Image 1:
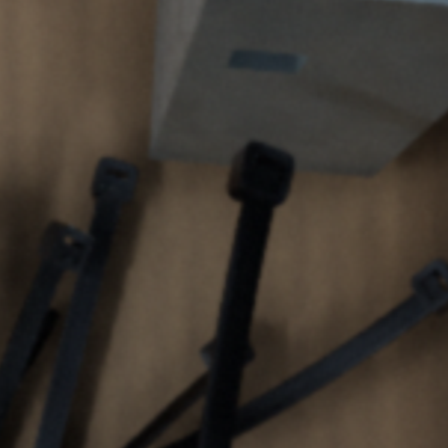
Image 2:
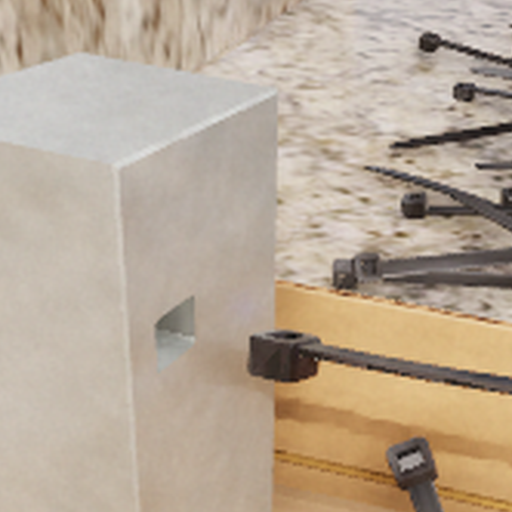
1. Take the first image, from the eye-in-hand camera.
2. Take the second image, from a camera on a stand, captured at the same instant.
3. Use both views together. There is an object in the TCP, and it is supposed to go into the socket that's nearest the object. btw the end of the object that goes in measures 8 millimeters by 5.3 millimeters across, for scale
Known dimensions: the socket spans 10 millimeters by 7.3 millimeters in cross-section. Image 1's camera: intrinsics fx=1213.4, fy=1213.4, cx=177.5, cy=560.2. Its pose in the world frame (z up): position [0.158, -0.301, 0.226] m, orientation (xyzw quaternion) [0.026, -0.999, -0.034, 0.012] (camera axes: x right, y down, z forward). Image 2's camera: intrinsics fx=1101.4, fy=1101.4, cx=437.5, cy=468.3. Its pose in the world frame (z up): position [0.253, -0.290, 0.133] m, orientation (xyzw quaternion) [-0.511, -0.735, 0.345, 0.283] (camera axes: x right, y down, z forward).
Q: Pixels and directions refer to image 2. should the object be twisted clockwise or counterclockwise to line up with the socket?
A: counterclockwise

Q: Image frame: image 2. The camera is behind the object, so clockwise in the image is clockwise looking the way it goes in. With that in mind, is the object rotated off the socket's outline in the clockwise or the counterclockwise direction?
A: It's rotated off in the clockwise direction.

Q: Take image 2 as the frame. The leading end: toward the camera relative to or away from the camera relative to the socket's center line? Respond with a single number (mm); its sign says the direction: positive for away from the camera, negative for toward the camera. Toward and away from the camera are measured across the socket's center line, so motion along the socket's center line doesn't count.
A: 0

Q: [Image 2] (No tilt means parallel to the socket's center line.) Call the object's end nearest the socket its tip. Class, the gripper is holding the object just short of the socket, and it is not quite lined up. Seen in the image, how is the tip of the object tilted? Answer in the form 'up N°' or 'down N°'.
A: down 5°

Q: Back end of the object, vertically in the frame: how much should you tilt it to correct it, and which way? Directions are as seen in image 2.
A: 5°, down

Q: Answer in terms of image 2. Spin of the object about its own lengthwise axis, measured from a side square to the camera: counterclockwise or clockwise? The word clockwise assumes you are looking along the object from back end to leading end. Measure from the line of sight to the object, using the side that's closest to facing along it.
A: Counterclockwise

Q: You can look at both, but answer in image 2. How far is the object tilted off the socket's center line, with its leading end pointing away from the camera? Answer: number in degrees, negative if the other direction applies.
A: 4

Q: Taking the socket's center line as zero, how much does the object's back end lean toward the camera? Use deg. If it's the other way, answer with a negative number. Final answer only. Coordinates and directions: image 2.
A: 4
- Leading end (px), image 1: [264, 147]
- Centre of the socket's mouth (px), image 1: [266, 61]
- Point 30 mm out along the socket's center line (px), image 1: [254, 288]
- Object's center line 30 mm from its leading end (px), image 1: [252, 367]
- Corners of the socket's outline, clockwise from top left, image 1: [234, 48], [309, 55], [297, 73], [225, 67]
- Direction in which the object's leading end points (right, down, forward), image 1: [0.06, -1.00, 0.05]
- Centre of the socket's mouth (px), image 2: [176, 333]
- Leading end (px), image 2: [257, 350]
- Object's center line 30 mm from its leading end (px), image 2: [484, 379]
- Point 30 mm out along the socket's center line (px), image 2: [395, 385]
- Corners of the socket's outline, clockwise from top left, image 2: [154, 321], [194, 293], [196, 343], [157, 374]
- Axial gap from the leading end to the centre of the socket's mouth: 11 mm
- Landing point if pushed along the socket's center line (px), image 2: [177, 331]
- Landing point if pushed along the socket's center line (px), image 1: [269, 61]
